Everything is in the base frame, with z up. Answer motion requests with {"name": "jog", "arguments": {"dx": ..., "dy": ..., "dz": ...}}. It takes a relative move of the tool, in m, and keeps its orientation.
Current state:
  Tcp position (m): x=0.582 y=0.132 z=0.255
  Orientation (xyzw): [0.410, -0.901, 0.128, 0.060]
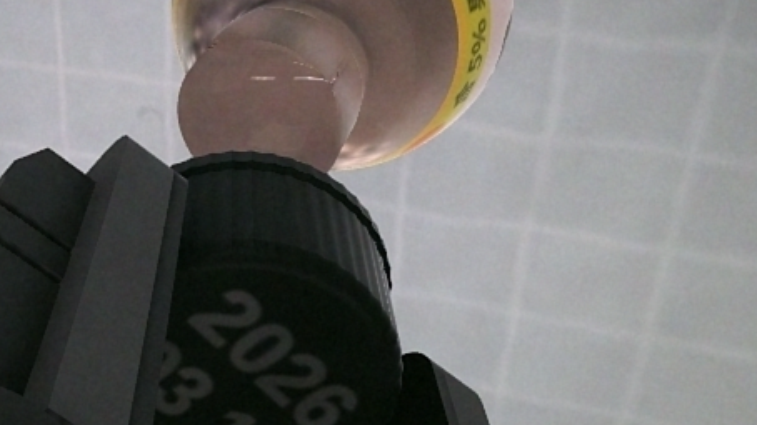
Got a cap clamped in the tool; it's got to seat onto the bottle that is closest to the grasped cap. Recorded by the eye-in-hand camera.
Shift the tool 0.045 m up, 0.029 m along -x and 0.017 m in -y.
{"name": "jog", "arguments": {"dx": -0.029, "dy": -0.017, "dz": 0.045}}

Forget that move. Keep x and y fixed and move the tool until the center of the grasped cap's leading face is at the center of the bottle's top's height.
{"name": "jog", "arguments": {"dx": 0.000, "dy": 0.000, "dz": -0.039}}

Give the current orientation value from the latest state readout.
[0.410, -0.901, 0.128, 0.060]
